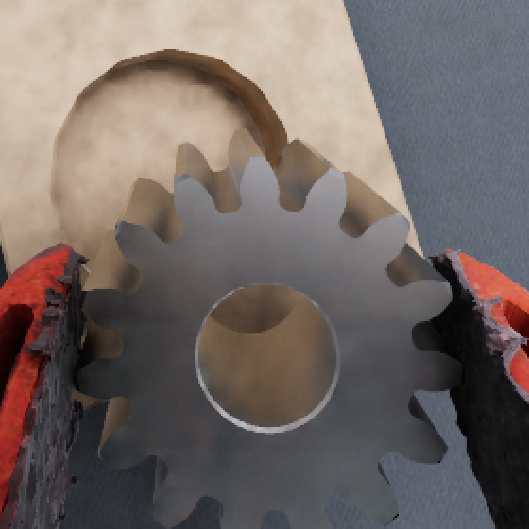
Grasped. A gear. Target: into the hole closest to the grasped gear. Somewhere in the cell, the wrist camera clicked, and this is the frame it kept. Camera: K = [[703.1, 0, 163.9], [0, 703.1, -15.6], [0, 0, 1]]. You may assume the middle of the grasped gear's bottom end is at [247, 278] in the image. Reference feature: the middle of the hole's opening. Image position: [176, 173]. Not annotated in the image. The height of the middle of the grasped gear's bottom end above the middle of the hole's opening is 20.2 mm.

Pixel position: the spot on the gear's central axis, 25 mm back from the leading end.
[267, 355]
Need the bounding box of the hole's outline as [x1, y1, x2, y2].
[50, 49, 292, 308]
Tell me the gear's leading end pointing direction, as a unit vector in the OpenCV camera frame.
[0.03, 0.08, 1.00]
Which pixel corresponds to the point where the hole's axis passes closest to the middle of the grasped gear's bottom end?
[207, 175]
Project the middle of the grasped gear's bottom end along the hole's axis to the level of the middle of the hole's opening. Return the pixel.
[209, 260]
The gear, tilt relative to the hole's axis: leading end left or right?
Right
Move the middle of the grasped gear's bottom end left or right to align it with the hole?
Left
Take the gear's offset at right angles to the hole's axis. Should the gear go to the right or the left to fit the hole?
It should go to the left.
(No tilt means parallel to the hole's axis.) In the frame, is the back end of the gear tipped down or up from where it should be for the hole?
down
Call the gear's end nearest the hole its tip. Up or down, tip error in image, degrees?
Up 10°
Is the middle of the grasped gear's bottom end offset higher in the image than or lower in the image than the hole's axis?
Lower
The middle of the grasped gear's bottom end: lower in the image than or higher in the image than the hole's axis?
Lower
